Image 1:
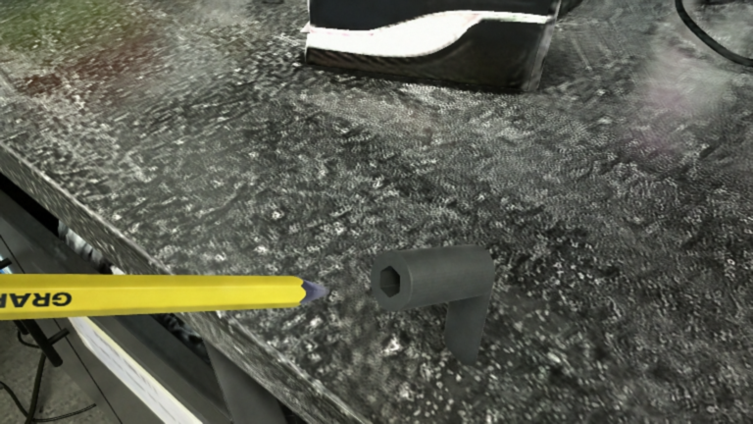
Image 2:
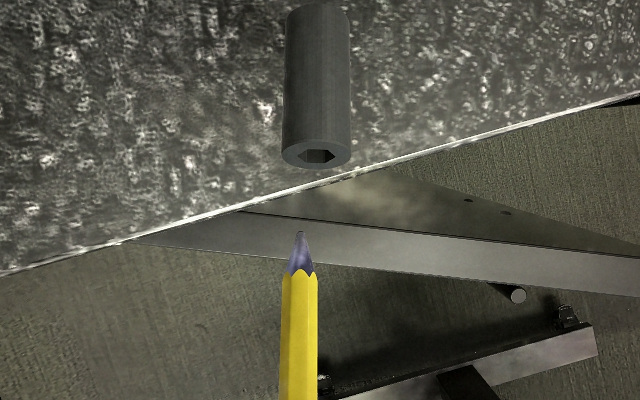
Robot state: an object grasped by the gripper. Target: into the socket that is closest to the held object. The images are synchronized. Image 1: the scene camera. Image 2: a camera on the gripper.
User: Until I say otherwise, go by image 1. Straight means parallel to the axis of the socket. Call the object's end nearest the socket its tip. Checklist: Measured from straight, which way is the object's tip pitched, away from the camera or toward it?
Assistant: The tip is pitched 5° away from the camera.
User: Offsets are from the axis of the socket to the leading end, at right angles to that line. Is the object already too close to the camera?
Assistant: No
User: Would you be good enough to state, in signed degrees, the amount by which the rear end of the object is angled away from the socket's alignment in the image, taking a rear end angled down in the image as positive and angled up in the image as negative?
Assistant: -5°
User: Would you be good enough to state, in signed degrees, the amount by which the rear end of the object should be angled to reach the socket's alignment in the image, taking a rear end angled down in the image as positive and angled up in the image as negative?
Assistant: +5°
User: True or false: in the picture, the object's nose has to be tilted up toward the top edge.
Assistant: True
